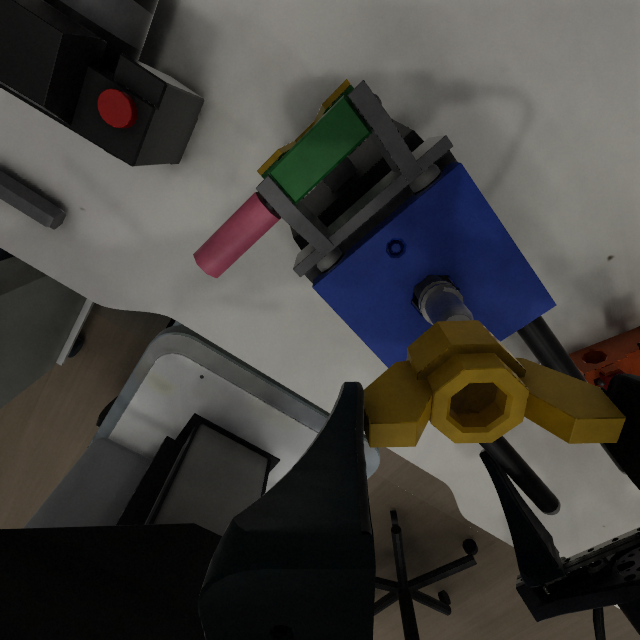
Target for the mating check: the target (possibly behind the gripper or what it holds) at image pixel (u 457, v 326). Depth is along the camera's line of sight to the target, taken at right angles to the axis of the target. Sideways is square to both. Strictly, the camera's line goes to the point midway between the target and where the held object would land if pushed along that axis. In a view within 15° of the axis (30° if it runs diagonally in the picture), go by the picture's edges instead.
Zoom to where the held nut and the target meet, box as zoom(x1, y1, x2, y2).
zoom(350, 270, 570, 490)
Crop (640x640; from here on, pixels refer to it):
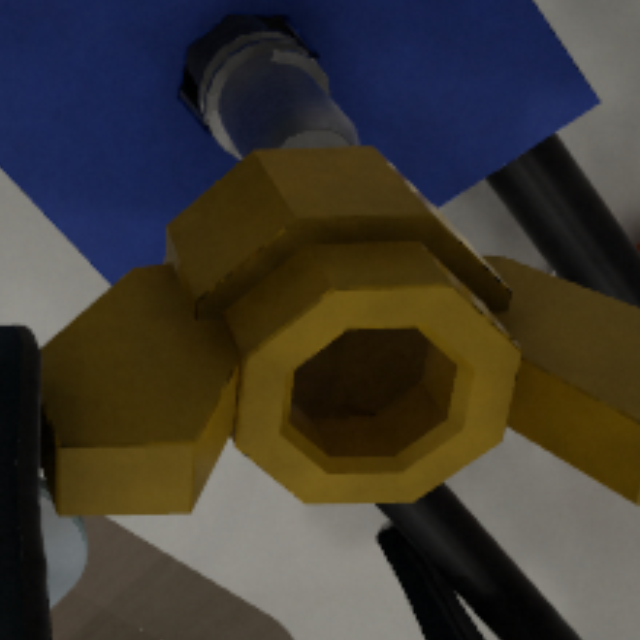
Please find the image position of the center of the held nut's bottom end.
(297, 267)
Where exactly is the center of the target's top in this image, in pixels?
(312, 165)
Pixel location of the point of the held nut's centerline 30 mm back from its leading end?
(386, 420)
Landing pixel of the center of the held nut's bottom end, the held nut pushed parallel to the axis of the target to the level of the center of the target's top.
(250, 186)
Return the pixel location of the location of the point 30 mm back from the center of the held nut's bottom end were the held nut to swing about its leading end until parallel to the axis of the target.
(388, 421)
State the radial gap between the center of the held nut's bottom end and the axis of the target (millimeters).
9.3 mm
